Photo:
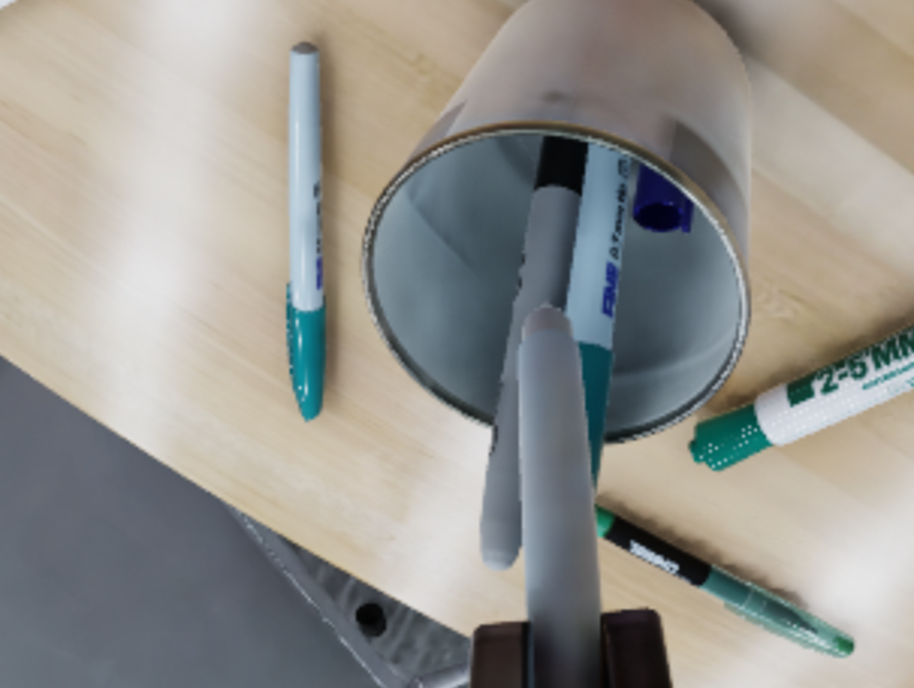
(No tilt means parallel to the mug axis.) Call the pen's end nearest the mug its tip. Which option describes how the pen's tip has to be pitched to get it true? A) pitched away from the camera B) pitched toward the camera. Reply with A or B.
B
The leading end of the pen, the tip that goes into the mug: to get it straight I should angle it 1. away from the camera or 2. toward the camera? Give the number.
2
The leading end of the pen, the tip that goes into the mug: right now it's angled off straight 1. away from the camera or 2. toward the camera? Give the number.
1
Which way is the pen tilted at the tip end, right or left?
Left
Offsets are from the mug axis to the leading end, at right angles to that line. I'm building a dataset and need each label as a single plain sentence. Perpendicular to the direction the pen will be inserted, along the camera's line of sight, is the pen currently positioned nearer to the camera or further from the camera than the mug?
It is positioned nearer to the camera.
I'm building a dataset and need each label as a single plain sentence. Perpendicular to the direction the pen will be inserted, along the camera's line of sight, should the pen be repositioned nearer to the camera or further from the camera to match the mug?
It should be repositioned further from the camera.
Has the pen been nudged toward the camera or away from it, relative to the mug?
Toward it
